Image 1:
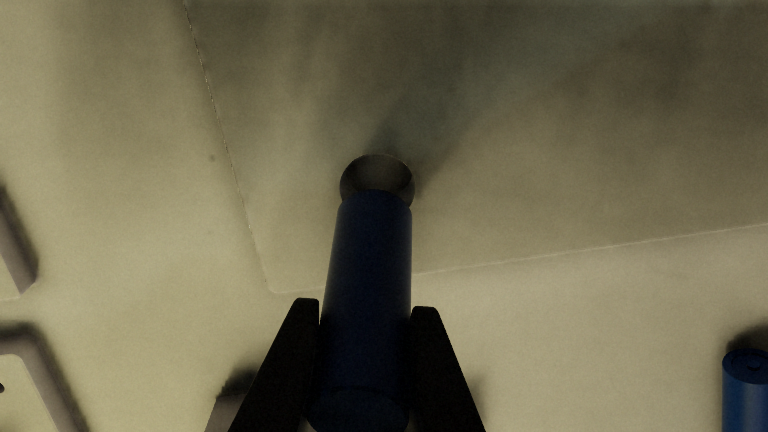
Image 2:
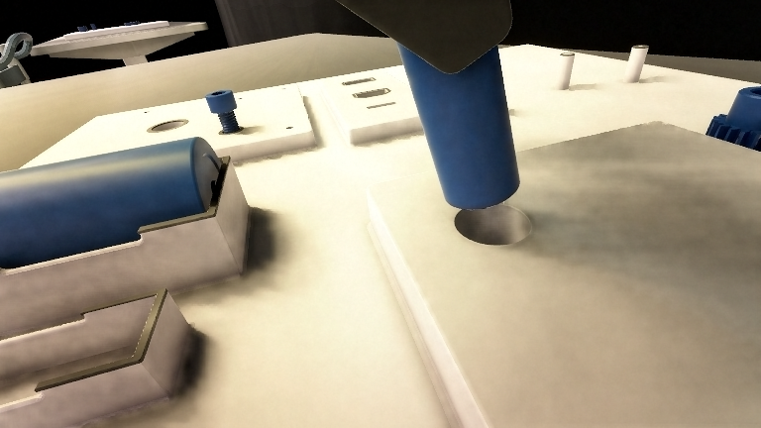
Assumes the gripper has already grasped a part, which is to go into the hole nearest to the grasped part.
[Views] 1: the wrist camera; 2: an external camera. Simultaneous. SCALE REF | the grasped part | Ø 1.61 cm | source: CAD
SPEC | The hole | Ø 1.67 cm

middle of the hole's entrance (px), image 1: (377, 188)
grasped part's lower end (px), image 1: (374, 217)
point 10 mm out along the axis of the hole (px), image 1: (376, 207)
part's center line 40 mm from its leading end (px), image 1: (361, 371)
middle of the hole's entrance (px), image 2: (491, 221)
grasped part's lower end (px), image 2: (480, 189)
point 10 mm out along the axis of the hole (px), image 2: (495, 184)
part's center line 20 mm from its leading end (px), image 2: (460, 102)
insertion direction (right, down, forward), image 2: [0.10, 0.83, 0.55]
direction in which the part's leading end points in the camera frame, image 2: [0.35, 0.78, 0.52]
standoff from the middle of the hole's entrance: 9.0 mm
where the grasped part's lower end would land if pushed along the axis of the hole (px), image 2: (478, 222)
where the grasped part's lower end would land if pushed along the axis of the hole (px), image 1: (375, 200)
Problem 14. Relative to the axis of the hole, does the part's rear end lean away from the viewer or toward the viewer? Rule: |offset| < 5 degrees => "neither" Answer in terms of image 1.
away
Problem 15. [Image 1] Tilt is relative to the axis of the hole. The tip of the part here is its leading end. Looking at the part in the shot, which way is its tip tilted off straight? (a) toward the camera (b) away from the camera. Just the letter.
a
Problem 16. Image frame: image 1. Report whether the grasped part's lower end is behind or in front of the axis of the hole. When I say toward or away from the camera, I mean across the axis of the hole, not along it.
behind
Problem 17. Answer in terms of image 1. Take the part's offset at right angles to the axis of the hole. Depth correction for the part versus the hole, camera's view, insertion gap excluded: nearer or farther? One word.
nearer
